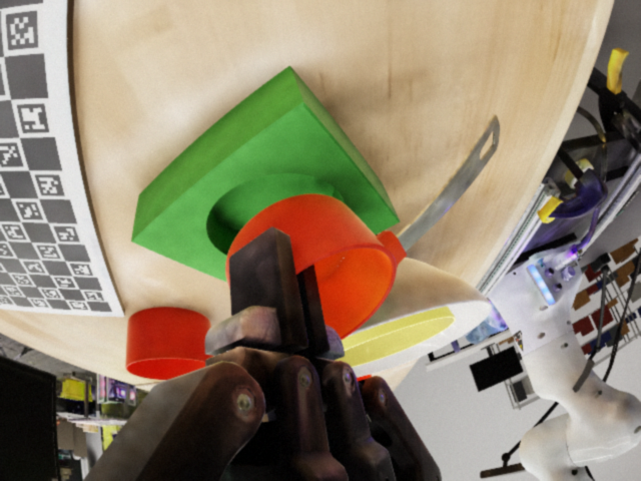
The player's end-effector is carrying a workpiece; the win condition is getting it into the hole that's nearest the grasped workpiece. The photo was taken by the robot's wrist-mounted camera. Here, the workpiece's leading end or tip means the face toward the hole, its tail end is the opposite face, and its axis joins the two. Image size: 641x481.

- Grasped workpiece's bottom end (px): (292, 252)
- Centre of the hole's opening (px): (277, 225)
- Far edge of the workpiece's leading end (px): (302, 290)
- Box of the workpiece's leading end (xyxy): [225, 191, 350, 300]
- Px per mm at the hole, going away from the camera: 1.3
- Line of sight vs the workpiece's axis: 49 deg
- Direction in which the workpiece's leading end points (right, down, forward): [-0.48, -0.61, 0.64]
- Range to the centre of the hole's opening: 14.9 cm
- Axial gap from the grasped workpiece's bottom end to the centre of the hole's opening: 16.8 mm
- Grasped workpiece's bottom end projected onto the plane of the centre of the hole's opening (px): (285, 221)

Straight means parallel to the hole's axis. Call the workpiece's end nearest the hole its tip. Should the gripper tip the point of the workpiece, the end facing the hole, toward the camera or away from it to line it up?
Toward the camera

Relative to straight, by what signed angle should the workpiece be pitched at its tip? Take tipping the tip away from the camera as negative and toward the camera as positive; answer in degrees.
+11°

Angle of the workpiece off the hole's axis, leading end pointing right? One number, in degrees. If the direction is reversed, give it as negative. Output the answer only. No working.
-16

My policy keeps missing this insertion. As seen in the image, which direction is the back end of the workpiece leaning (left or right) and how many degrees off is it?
Right, 16 degrees

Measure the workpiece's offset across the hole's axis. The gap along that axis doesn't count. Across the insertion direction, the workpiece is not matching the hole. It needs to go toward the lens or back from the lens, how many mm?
Back from the lens, 1.5 mm.
